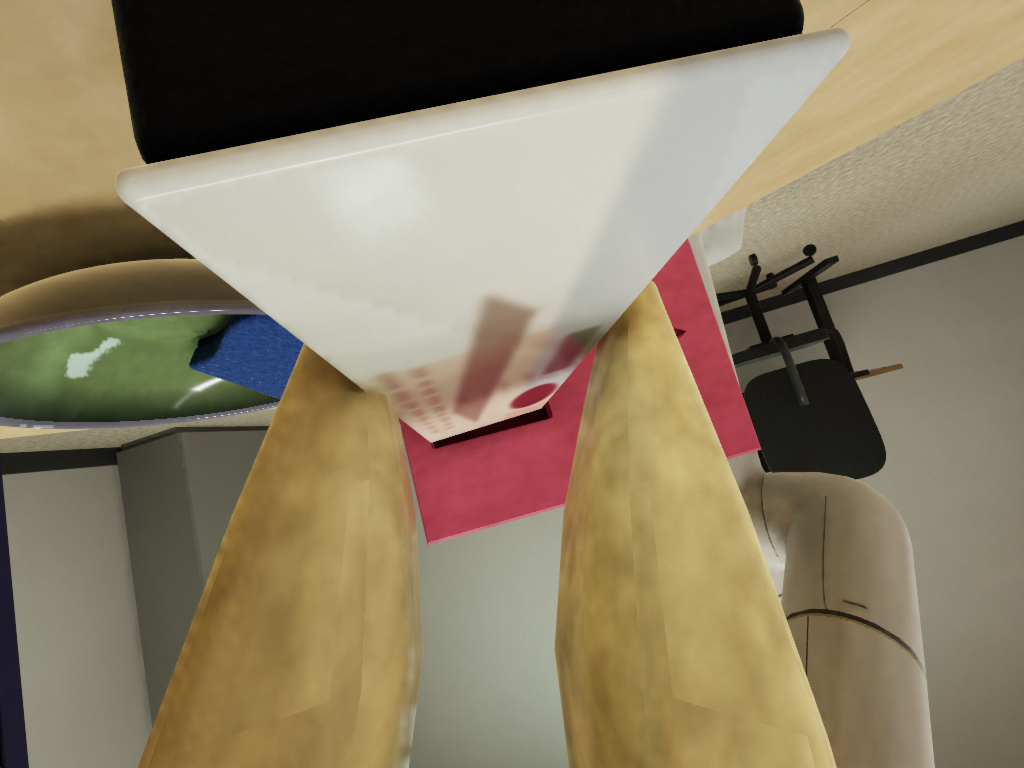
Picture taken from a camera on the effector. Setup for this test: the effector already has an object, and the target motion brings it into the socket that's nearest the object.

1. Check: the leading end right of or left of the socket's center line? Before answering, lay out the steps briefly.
Leading end at [473, 380], socket at [480, 382]
Gap along the axis ≈ 3.9 mm
Pushed straight in, it lands at [473, 382]
Its miss has a component of 7.1 px left
Scale that way ≈ 2.38 px/mm
Offset = 7.1 / 2.38 = 3.0 mm
Answer: left
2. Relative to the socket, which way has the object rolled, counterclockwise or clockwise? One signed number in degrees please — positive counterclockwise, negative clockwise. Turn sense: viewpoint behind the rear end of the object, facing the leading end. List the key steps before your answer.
Across its leading end, its midline runs from [417, 397] to [527, 364]
Matched to the socket, that would run from [416, 394] to [528, 367]
So it's rolled about 3° counterclockwise
Answer: +3
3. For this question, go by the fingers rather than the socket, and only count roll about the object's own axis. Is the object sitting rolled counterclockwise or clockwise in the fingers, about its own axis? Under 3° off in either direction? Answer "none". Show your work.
Across its leading end, its midline runs from [417, 397] to [527, 364]
Square in the fingers, that would run from [415, 379] to [530, 381]
So it's rolled about 18° counterclockwise
Answer: counterclockwise
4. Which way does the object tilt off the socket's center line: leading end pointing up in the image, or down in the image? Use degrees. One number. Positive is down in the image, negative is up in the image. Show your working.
Leading end at [473, 380]
50 mm back along its center line: [471, 342]
If it were straight, that would be at [469, 351]
The difference has a component of 9.3 px up in the image
At about 3.27 px/mm, that's 9.3 / 3.27 = 2.8 mm
Its rear end leans asin(2.8 / 50) = 3° that way, so its leading end points down in the image
Answer: +3
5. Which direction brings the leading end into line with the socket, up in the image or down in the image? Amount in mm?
down, 0.1 mm
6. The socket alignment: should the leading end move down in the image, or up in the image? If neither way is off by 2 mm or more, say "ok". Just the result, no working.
ok
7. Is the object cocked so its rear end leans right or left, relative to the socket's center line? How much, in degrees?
right, 1°
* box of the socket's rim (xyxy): [408, 319, 553, 449]
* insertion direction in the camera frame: [-0.07, 0.16, 0.98]
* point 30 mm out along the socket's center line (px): [479, 368]
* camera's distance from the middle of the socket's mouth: 18.0 cm
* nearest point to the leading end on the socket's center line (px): [480, 380]
